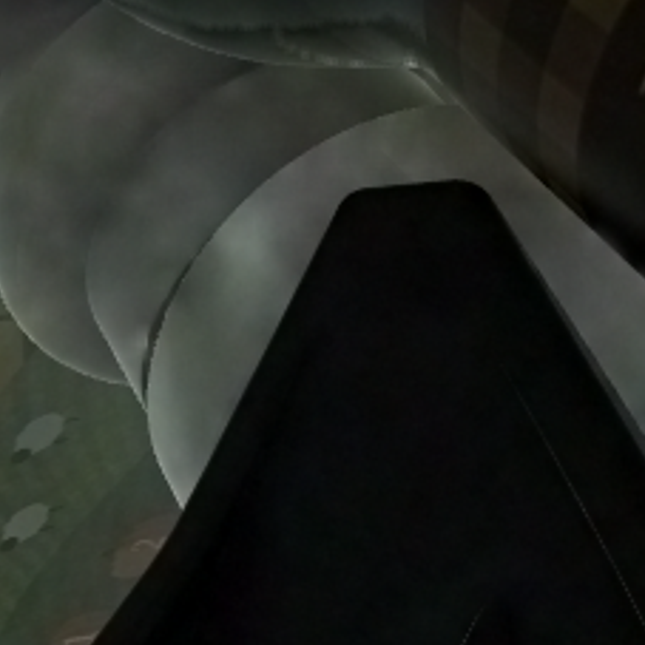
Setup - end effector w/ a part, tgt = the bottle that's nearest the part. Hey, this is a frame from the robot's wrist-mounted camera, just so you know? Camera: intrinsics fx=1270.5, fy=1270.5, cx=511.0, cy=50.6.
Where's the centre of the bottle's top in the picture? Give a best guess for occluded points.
[347, 306]
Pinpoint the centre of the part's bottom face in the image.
[390, 328]
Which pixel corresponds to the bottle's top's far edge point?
[415, 395]
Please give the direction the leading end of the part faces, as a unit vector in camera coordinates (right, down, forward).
[-0.53, -0.40, 0.75]
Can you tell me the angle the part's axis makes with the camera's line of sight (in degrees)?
46.5°
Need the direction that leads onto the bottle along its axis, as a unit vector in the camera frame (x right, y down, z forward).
[-0.57, -0.52, 0.64]
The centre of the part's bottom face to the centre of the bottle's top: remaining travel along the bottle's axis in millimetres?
5.0 mm
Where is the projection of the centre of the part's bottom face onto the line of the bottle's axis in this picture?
[373, 341]
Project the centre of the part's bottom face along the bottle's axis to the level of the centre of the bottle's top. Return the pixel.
[364, 294]
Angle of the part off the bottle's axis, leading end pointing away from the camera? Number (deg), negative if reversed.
+9.4
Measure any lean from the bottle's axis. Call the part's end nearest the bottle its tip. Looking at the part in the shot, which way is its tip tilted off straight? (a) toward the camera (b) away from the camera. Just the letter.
b
